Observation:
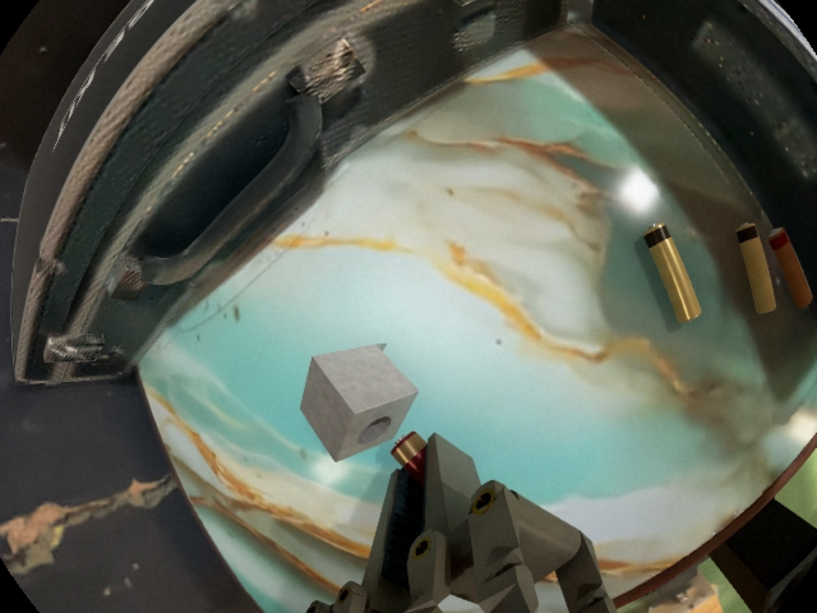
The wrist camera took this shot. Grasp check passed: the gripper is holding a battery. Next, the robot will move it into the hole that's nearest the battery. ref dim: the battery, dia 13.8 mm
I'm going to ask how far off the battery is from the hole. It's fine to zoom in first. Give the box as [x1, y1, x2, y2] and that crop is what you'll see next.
[350, 350, 480, 480]
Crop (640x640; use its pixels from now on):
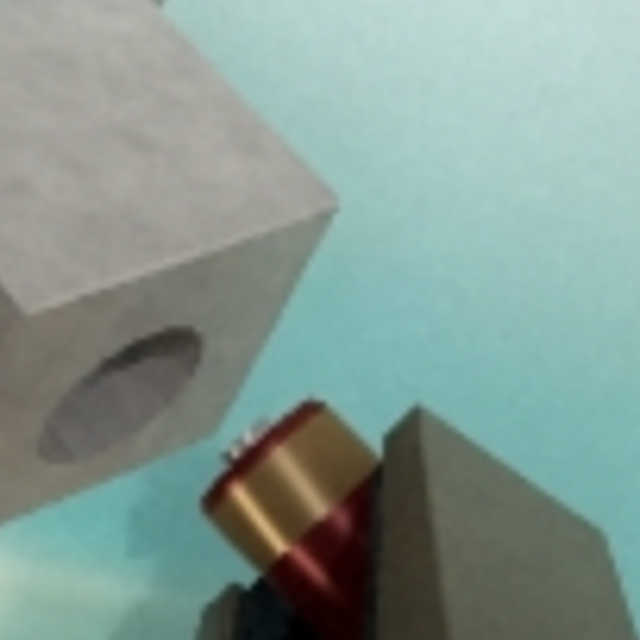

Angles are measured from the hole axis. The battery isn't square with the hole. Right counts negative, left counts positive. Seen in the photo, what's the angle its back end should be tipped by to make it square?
3°

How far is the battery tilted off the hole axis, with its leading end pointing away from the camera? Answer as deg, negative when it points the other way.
-13

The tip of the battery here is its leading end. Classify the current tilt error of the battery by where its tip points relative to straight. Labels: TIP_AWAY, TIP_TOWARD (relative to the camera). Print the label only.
TIP_TOWARD

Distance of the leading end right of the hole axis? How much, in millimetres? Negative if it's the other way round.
5.8

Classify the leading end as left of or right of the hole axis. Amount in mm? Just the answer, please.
5.8 mm right
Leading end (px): [243, 436]
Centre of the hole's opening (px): [122, 397]
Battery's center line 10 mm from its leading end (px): [327, 522]
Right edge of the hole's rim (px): [201, 334]
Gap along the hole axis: 9.8 mm
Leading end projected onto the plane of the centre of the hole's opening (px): [172, 354]
